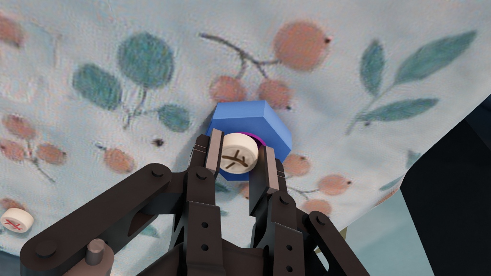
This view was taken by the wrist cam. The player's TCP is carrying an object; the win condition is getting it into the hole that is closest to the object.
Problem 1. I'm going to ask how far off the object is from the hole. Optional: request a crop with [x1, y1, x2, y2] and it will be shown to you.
[190, 90, 300, 200]
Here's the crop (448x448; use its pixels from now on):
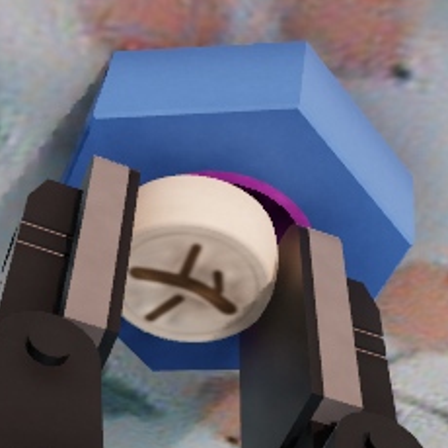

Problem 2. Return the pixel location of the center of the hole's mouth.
[218, 251]

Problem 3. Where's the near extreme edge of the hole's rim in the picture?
[231, 183]

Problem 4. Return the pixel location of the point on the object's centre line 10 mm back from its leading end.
[187, 285]

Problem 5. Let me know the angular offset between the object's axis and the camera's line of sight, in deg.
43°

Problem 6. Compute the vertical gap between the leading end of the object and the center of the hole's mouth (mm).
3.2 mm

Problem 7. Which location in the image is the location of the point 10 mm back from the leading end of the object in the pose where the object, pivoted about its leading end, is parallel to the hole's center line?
[183, 281]

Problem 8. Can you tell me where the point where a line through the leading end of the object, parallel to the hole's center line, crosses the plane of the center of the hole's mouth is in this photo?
[195, 223]

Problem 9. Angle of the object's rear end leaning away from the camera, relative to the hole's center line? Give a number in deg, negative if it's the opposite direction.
+3

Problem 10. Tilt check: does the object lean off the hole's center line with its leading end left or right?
Left

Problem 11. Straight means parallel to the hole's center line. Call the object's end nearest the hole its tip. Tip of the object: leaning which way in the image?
Left

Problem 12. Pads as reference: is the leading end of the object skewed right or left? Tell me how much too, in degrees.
0°

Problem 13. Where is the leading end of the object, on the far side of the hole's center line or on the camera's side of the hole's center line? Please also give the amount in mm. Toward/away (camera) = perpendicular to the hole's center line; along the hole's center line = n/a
Camera's side, 4.6 mm
